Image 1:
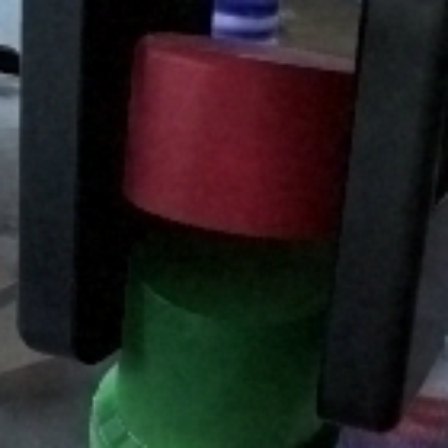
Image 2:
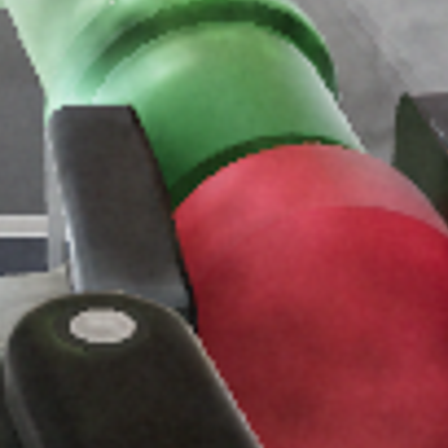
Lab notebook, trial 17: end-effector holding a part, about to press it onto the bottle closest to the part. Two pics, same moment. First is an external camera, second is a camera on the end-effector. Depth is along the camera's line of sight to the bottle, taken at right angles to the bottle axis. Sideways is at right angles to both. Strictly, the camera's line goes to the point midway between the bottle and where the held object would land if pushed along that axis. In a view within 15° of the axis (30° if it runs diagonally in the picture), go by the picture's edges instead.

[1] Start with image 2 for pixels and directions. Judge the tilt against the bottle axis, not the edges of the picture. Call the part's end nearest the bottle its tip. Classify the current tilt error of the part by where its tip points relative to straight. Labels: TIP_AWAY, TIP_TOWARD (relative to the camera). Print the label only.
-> TIP_AWAY
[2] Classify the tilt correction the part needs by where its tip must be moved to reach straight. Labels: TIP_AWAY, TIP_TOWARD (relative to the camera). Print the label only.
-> TIP_TOWARD
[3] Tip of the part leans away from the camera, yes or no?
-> Yes
